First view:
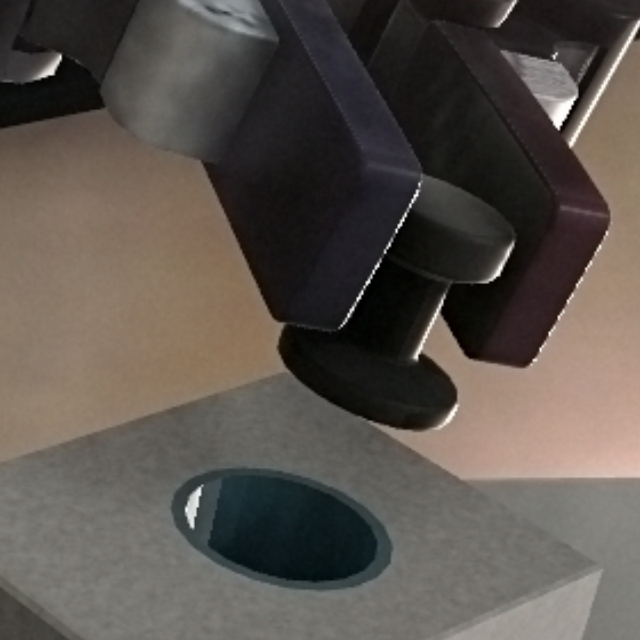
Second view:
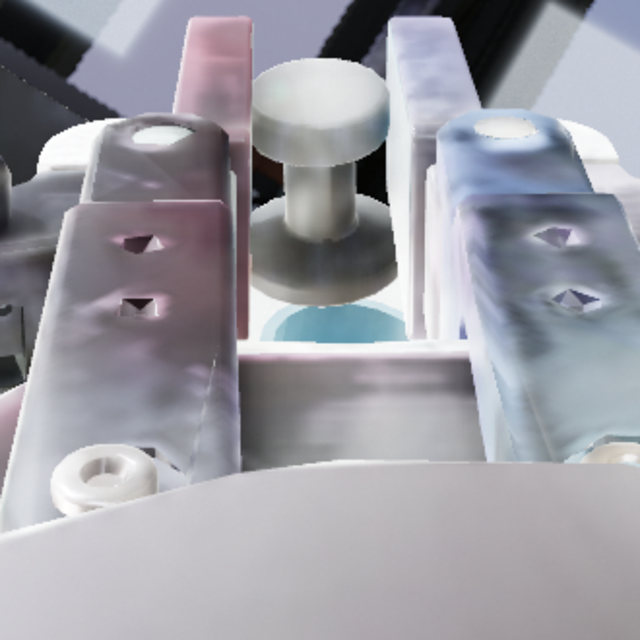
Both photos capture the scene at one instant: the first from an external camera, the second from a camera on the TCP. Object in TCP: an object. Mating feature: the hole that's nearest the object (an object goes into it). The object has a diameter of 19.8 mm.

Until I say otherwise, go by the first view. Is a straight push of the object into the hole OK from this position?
No. Tilt the object's tail end 10° left and 6° toward the camera, pivoting on its leading end. Shift the object 4.6 mm left and 6.4 mm toward the camera. Then slide it straight in.

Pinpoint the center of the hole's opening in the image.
(281, 526)

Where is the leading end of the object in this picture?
(361, 383)

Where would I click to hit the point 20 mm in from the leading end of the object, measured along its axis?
(437, 220)

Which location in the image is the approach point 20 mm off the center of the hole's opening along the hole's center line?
(320, 364)

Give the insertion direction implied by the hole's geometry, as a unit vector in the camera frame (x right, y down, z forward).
[-0.14, 0.90, 0.42]

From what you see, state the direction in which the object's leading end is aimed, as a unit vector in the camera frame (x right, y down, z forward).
[-0.33, 0.87, 0.36]

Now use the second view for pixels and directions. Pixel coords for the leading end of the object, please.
(322, 257)

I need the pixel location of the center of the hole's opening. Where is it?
(356, 356)

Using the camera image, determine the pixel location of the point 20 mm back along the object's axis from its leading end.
(317, 105)

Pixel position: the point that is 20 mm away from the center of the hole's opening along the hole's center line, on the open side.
(387, 218)

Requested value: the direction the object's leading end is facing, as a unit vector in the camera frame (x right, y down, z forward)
[0.01, 0.92, 0.39]

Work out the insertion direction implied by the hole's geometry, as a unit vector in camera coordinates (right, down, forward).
[-0.19, 0.91, 0.38]

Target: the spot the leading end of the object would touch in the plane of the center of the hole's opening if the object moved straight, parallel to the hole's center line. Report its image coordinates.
(299, 367)

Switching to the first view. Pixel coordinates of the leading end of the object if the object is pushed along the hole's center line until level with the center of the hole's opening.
(330, 509)

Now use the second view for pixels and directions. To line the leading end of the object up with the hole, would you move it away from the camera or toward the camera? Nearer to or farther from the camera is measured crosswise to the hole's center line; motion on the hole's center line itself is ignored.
Away
